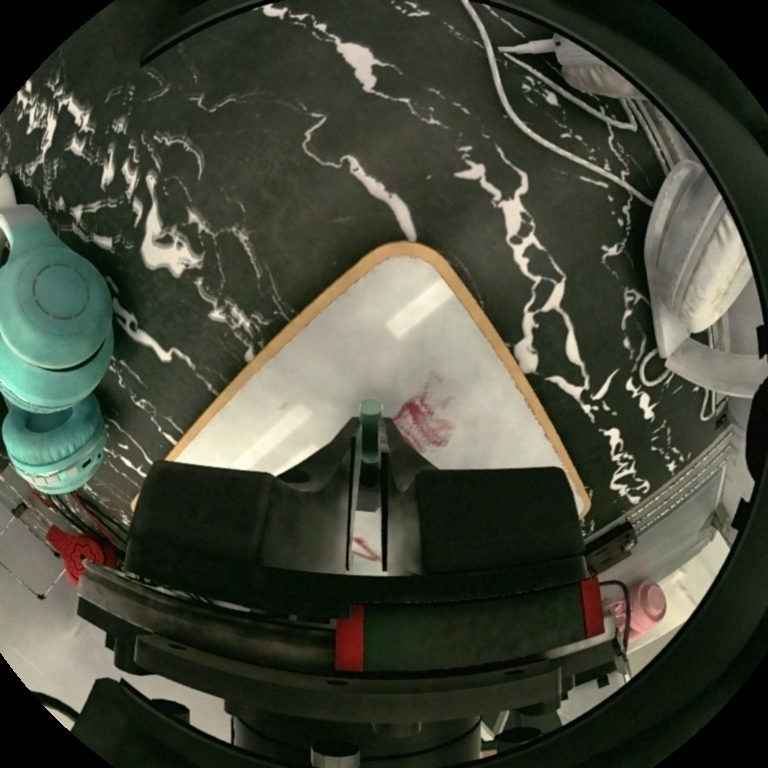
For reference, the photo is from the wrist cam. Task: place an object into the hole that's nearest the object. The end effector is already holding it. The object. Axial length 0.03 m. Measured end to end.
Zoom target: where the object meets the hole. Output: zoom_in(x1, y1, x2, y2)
zoom_in(310, 340, 460, 490)
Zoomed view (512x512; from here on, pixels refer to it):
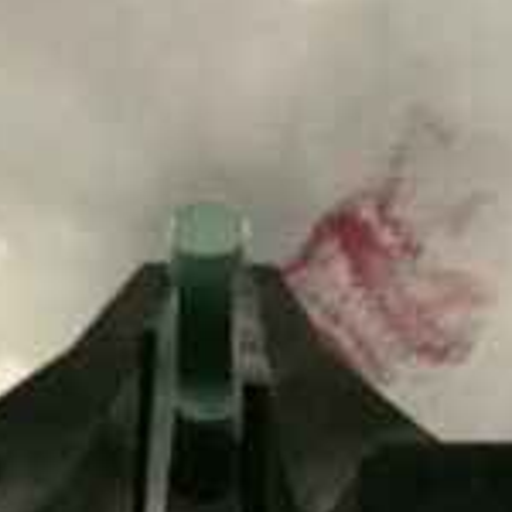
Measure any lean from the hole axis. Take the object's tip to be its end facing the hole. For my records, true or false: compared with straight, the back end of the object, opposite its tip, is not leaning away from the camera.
False
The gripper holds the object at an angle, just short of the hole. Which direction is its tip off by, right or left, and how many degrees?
Right, 5 degrees
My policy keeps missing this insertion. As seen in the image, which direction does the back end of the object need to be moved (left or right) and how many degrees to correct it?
Right, 5 degrees
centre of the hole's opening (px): (202,462)
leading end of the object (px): (208,392)
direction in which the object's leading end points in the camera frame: [-0.02, 0.85, 0.52]
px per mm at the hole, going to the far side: 5.4
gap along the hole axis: 20.9 mm
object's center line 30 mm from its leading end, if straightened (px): (224,261)
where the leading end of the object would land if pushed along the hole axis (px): (200,462)
